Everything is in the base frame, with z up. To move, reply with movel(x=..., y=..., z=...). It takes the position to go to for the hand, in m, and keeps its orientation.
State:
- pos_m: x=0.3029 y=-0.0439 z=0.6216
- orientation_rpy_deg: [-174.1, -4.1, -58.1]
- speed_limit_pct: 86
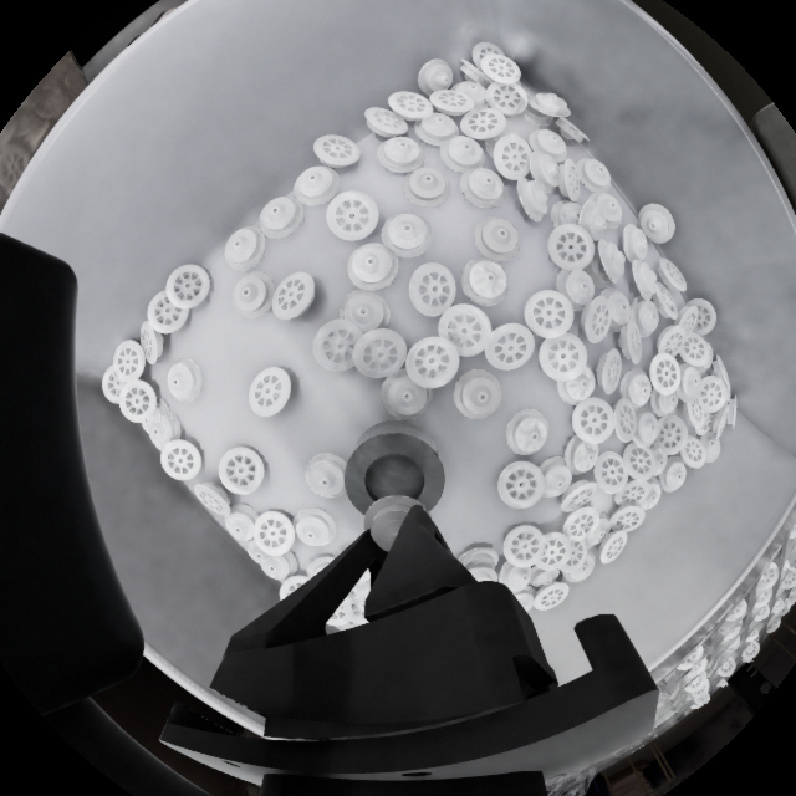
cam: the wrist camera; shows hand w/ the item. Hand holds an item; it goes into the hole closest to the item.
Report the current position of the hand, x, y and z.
x=0.3029 y=-0.0439 z=0.6216

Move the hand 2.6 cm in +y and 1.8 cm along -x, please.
movel(x=0.2849, y=-0.0179, z=0.6216)
